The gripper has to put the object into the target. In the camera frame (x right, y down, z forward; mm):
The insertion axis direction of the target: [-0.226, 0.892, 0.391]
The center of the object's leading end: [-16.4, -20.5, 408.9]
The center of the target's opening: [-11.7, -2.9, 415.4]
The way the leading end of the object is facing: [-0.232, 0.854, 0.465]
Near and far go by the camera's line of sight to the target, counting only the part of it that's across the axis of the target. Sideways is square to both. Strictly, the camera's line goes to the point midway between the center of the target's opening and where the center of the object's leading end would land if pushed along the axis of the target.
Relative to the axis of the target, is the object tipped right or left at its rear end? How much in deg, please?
Right, 1 degree
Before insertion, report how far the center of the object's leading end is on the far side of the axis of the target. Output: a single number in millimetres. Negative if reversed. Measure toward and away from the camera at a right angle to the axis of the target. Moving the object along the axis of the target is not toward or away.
0.6
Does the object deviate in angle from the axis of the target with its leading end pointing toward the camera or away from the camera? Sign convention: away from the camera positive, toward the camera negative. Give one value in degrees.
5
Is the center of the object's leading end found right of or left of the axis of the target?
Left
